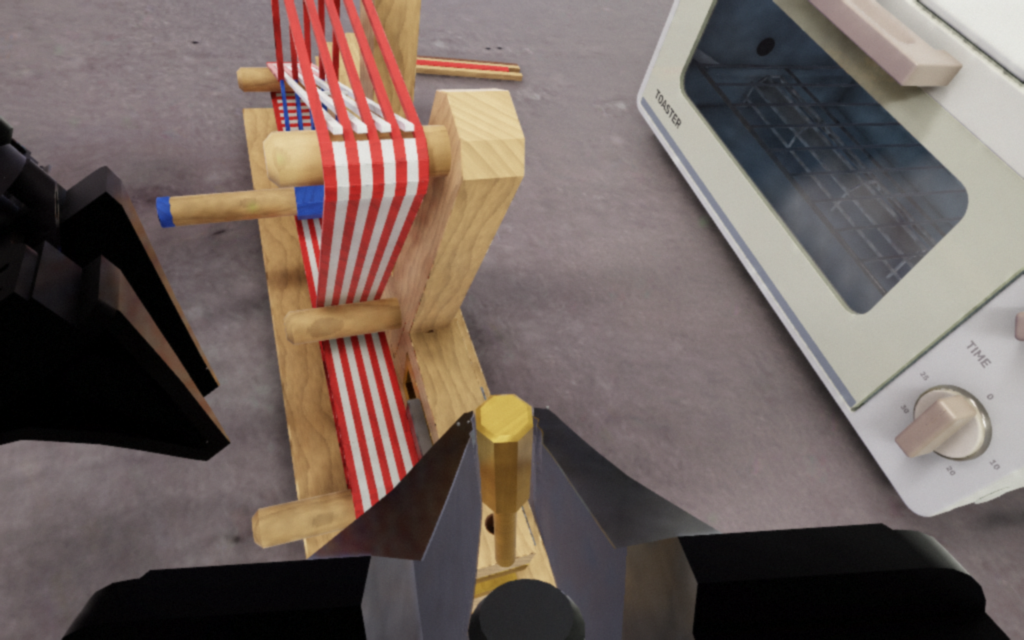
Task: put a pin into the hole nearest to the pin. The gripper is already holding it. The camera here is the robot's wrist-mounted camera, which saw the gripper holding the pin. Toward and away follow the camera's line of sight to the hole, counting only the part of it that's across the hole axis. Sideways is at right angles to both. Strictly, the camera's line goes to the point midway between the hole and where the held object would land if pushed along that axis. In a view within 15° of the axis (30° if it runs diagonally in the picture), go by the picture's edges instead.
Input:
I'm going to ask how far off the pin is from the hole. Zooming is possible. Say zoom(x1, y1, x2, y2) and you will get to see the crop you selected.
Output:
zoom(400, 440, 600, 640)
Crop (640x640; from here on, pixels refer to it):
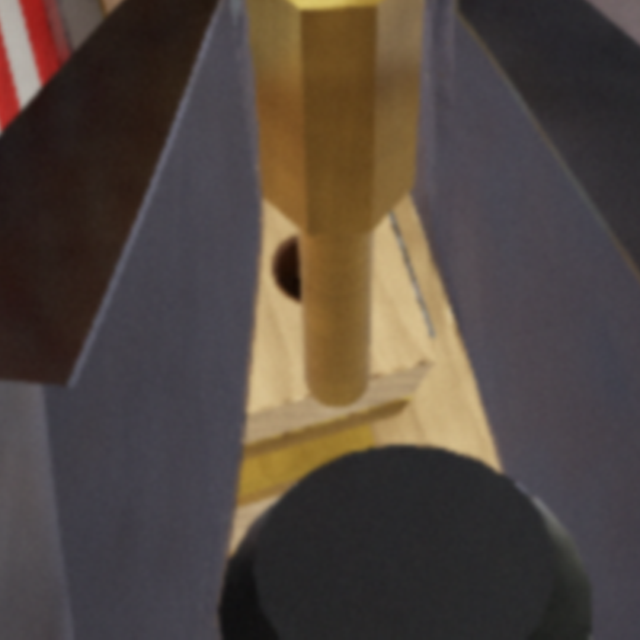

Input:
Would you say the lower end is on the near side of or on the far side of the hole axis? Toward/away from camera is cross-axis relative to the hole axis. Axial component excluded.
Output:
Near side

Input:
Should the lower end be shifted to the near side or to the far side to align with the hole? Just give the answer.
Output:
Far side

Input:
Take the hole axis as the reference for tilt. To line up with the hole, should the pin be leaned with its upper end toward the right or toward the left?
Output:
Its upper end should be leaned toward the right.

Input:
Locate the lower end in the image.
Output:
(337, 380)

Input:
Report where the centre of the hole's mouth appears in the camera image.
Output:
(307, 268)

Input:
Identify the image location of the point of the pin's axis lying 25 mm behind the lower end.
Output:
(336, 263)

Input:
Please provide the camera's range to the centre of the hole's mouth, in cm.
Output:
23.1 cm

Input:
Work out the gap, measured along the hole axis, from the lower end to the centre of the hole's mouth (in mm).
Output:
27.7 mm

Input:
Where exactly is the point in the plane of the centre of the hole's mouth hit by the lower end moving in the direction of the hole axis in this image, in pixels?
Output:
(285, 468)

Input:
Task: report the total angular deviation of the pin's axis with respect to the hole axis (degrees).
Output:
12°
